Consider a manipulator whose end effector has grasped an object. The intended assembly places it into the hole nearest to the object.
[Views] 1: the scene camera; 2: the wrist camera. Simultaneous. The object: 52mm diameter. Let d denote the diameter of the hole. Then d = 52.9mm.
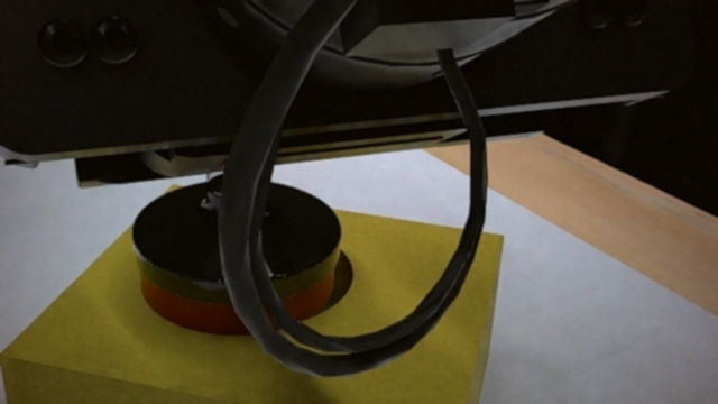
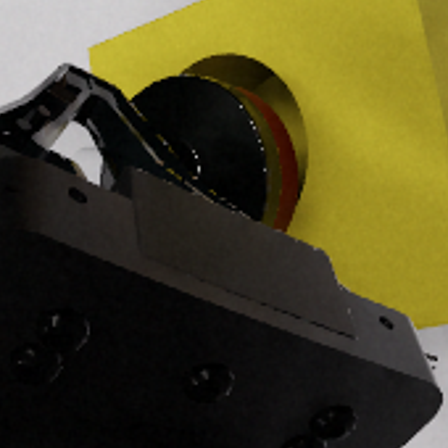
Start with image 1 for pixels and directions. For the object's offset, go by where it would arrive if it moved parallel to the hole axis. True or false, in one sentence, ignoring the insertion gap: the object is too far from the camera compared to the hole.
False, it is not too far from the camera.
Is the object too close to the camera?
Yes.
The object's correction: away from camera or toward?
Away from the camera.
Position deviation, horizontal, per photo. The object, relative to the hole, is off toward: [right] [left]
Left
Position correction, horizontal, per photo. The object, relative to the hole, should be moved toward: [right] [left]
Right
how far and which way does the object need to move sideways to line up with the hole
4.0 mm right
